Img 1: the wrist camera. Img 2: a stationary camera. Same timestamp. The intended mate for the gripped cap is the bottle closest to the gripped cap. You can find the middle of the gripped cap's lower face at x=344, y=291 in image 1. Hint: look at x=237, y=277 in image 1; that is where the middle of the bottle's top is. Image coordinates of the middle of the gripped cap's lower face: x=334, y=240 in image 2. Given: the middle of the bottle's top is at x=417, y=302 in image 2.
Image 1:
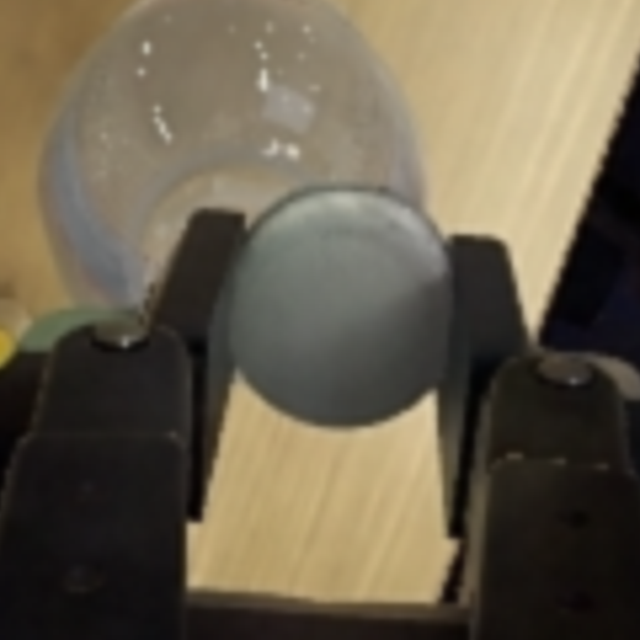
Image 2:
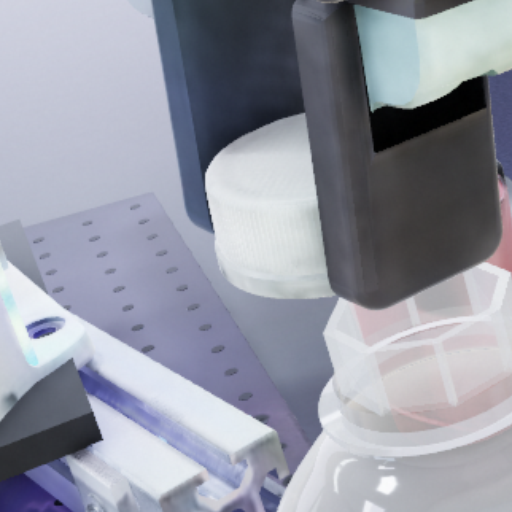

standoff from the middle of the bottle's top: 6 mm
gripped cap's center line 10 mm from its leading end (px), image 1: x=343, y=319
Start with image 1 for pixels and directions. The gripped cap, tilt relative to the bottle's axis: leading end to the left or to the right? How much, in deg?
5° right
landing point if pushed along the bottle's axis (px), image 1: x=340, y=276
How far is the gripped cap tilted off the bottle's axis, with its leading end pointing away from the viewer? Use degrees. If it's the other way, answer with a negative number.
0
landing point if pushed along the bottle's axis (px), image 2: x=347, y=283
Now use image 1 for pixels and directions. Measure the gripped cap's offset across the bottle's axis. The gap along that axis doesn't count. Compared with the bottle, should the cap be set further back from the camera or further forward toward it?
Further forward
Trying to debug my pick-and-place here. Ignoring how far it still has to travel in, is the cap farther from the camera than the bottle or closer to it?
Farther
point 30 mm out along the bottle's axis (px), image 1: x=236, y=362
